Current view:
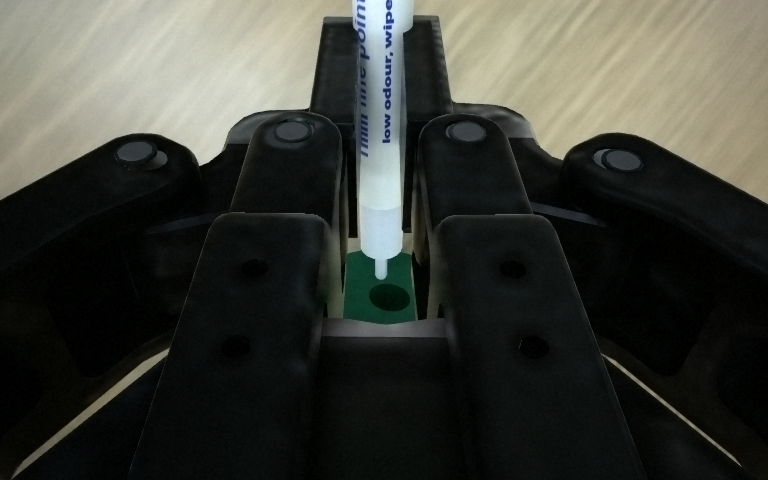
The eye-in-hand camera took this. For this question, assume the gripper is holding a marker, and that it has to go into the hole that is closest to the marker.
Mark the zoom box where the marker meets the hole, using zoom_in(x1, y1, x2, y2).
zoom_in(280, 160, 480, 360)
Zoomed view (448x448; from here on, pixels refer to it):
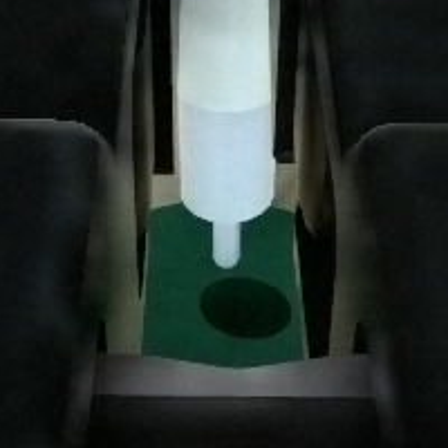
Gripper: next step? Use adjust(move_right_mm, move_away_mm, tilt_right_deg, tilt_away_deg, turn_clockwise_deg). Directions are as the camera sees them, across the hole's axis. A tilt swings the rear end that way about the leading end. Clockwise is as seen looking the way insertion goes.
adjust(2.8, -1.3, 7, 6, 0)
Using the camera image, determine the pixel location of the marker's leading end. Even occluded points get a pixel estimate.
[226, 265]
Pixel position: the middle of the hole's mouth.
[245, 307]
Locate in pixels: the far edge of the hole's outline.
[250, 277]
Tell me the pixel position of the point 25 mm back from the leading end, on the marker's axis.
[228, 78]
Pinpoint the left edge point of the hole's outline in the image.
[198, 298]
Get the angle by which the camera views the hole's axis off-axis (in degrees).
49.9°
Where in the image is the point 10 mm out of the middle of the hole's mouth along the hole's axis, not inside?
[258, 235]
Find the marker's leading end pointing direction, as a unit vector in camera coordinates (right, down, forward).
[-0.01, 0.76, 0.65]
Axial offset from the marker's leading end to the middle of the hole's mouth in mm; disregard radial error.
4.3 mm
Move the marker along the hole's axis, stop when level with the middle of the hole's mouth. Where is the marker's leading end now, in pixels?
[221, 294]
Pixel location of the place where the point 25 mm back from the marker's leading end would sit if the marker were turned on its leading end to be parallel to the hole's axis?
[260, 68]
